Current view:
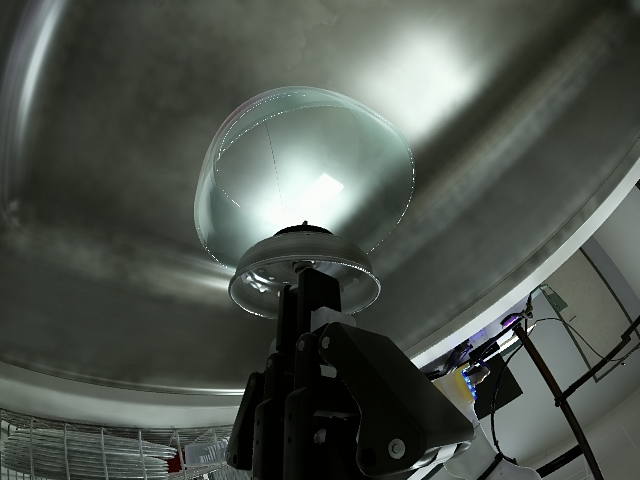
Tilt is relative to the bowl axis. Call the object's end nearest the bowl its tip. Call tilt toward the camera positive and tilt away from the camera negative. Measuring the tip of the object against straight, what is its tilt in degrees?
+3°
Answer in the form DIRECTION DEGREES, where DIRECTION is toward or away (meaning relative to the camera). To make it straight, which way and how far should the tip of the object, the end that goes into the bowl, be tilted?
away 3
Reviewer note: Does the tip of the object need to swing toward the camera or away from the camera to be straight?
The tip needs to swing 3° away from the camera.
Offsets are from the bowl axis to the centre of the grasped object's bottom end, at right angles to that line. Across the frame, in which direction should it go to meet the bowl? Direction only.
right
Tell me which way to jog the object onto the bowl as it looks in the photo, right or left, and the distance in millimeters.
Right, 9 millimeters
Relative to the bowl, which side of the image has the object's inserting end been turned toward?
Right
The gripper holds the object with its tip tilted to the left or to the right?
The tip is tilted to the right.
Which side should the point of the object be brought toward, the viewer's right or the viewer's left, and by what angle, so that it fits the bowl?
The viewer's left, 16°
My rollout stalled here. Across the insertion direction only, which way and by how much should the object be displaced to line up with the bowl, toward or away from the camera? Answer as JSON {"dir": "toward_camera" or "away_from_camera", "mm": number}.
{"dir": "away_from_camera", "mm": 3}
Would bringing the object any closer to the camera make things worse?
Yes
